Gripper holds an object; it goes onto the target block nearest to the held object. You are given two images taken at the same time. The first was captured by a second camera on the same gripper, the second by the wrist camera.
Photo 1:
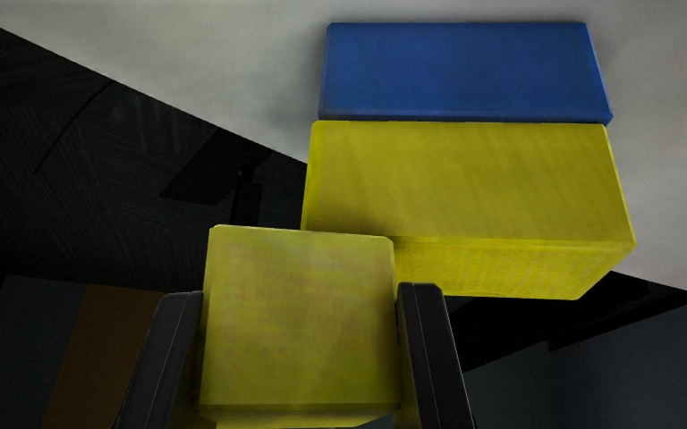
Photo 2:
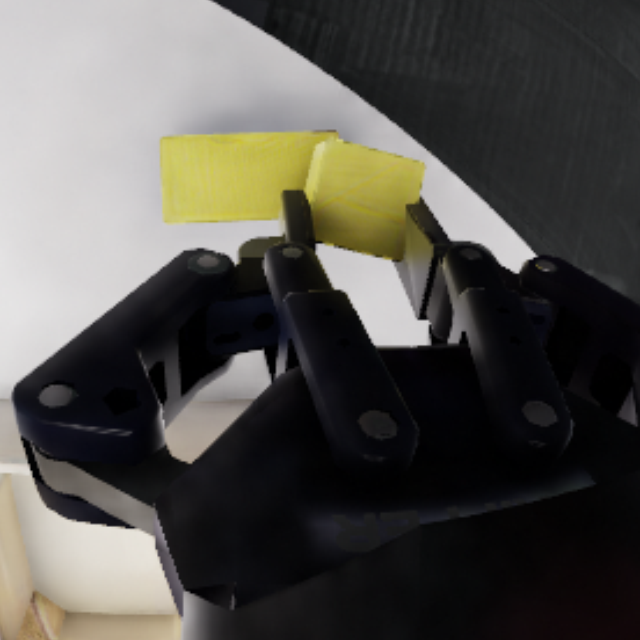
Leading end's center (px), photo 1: (293, 263)
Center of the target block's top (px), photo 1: (454, 272)
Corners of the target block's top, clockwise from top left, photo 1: (297, 236), (644, 246), (579, 301), (314, 292)
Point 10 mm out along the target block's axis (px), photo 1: (457, 321)
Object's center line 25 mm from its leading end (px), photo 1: (291, 405)
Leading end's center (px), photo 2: (349, 198)
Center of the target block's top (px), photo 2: (252, 176)
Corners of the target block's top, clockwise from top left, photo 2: (158, 135), (340, 129), (343, 216), (162, 225)
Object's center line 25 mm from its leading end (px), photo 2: (364, 200)
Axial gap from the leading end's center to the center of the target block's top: 2.7 mm
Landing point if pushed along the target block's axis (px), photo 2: (347, 198)
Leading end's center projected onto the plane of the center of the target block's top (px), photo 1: (294, 250)
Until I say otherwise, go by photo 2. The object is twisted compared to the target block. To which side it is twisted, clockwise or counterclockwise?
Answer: Clockwise
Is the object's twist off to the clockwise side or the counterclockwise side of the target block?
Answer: clockwise
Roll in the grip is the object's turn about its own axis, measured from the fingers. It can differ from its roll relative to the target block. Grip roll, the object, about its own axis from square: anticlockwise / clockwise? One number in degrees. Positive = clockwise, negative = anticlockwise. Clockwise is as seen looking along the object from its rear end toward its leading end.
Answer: 12
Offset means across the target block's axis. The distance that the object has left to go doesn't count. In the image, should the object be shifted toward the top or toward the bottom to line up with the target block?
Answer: Toward the top
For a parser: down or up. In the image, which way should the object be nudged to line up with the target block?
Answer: up
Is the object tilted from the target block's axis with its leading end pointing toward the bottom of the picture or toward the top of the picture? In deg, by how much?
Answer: Down, 1 degree
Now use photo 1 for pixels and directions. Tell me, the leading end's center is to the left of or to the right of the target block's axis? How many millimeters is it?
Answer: Left, 31.2 mm
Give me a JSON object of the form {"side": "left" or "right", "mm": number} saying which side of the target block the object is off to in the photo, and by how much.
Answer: {"side": "left", "mm": 31.2}
